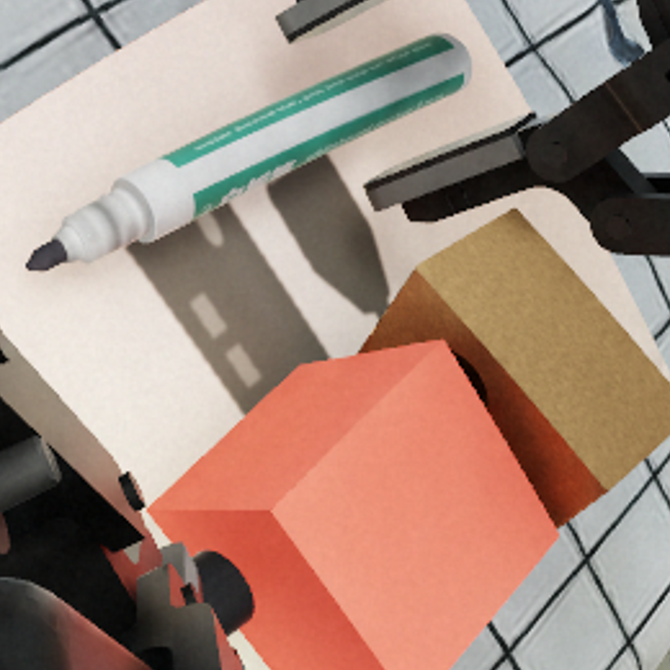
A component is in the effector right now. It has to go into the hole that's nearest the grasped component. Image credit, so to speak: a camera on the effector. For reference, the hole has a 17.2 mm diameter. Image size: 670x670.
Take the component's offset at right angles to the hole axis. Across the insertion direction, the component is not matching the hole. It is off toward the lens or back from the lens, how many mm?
Back from the lens, 6.9 mm.

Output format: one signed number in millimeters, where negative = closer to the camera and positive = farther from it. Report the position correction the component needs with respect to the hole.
-6.9

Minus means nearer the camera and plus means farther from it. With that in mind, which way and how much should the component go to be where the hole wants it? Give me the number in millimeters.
-6.9 mm

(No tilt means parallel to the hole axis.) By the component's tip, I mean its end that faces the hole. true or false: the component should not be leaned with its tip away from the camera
true

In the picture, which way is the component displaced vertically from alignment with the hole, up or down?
Down
